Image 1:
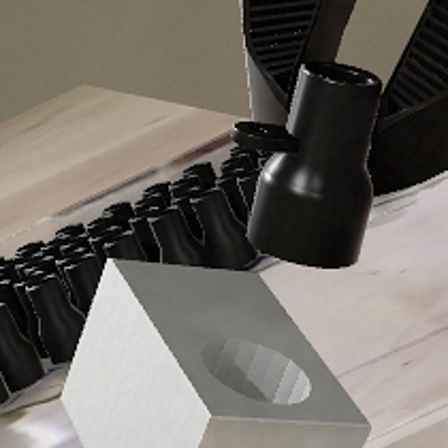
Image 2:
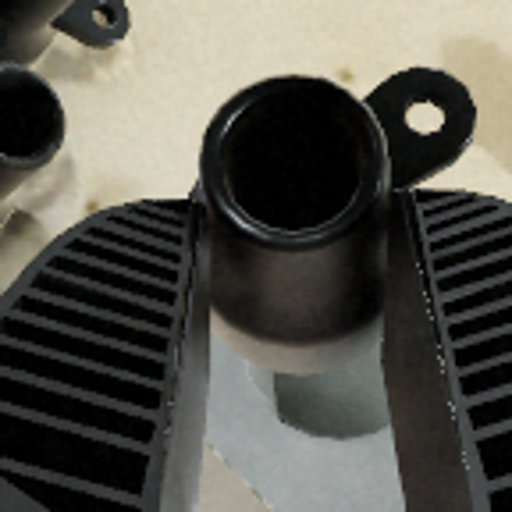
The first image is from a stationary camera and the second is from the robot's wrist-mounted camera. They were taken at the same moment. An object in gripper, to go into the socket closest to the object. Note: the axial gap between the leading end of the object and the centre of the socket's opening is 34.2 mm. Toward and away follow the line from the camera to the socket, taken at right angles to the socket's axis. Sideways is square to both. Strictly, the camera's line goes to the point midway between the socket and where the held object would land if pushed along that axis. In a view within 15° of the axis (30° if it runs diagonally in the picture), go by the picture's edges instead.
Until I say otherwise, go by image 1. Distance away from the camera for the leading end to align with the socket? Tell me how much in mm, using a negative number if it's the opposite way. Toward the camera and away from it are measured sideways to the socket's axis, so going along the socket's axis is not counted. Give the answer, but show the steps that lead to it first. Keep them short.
Image 1: leading end at (302, 246), socket at (256, 371)
Image 2: leading end at (302, 264), socket at (342, 338)
Let g be the gap along the axis, d the offset away from image 1's camera, and s the offset to the right in image 1
s ≈ -0.7 mm
In image 1 it looks 30.4 mm out along the axis: 0.89 g + 0.46 d = 30.4
In image 2 it looks 9.8 mm out along the axis: 0.3 g - 0.89 d + 0.34 s = 9.8
Solving: g = 34.1 mm, d = 0.2 mm
Answer: -0.2
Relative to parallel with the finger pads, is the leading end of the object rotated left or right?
Left
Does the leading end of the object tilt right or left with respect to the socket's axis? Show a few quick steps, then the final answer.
Leading end at (302, 246)
30 mm back along its center line: (331, 121)
If it were straight, that would be at (349, 130)
The difference has a component of 19.7 px left
At about 4.51 px/mm, that's 19.7 / 4.51 = 4.4 mm
Its rear end leans asin(4.4 / 30) = 8° that way, so its leading end points right
Answer: Right
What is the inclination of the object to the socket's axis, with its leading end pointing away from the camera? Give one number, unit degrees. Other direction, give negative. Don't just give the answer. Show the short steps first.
If it were straight, the object would be seen about 67° from end-on
It's seen about 72° from end-on
Its rear end leans 72 - 67 = 5° away from the camera, so its leading end points towards the camera
Answer: -5
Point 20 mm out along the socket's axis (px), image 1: (284, 300)
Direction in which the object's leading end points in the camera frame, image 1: [-0.18, 0.89, 0.41]
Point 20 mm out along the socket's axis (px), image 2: (316, 296)
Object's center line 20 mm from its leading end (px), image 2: (298, 218)
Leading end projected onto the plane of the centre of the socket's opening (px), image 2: (347, 339)
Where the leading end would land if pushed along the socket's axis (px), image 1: (253, 369)
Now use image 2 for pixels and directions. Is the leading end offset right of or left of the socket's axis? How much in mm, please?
0.6 mm right
